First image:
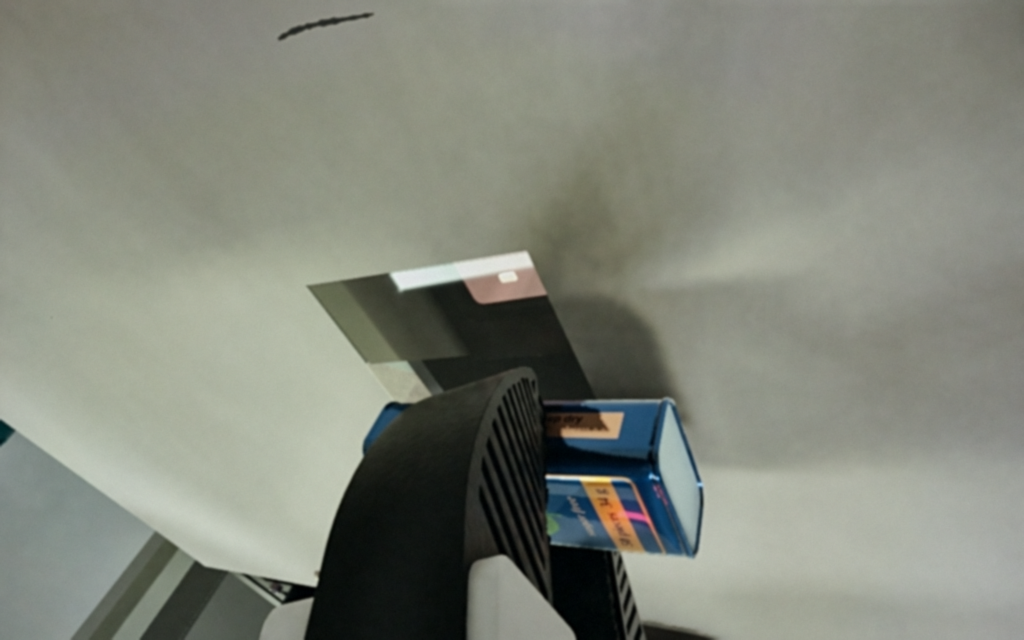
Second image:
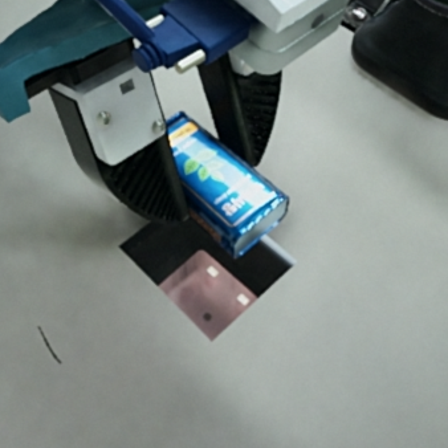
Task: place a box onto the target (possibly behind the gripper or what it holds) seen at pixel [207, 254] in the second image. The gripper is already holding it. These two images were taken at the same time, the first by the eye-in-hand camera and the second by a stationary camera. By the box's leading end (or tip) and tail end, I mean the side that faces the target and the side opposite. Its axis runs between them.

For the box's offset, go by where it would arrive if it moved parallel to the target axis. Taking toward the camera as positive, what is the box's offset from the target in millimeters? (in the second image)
-30.3 mm

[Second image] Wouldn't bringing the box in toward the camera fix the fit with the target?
Yes
